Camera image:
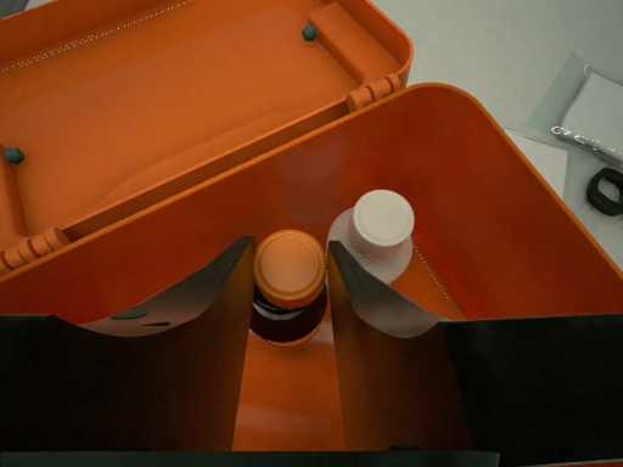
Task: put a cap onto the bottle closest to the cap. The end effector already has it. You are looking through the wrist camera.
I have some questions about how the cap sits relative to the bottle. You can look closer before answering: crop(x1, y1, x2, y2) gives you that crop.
crop(210, 190, 360, 340)
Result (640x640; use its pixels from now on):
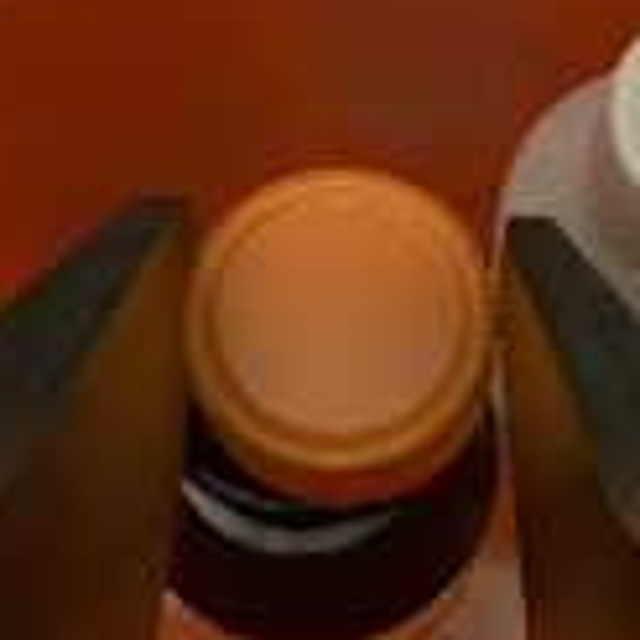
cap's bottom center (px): [344, 354]
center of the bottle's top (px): [292, 389]
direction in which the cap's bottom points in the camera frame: [-0.01, 0.32, 0.95]
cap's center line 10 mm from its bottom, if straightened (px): [341, 329]
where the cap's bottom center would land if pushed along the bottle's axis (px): [345, 360]
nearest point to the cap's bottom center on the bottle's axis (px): [291, 384]

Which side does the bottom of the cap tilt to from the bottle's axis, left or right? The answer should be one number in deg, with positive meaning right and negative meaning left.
0.2

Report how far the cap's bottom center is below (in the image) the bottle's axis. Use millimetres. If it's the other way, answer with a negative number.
-3.0

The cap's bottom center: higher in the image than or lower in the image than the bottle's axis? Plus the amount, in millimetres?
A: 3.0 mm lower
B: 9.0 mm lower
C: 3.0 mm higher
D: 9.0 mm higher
C
